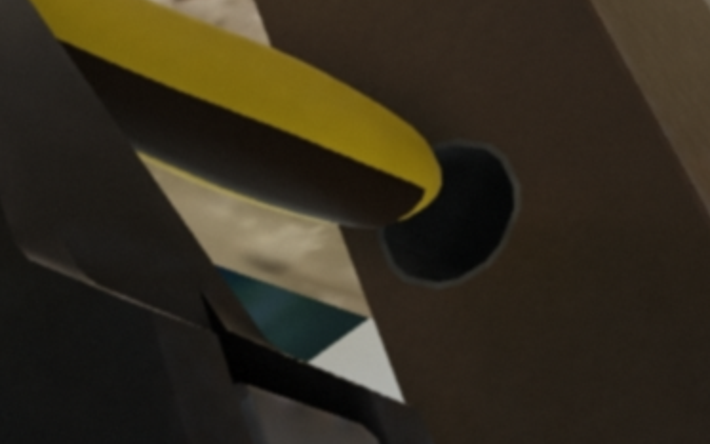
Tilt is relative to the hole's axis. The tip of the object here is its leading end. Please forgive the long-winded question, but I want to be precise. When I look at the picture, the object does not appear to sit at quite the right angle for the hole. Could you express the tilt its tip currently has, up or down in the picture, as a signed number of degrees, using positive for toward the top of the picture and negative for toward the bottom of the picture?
+2°
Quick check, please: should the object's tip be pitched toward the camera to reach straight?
Yes
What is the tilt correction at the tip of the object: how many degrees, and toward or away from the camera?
8° toward the camera
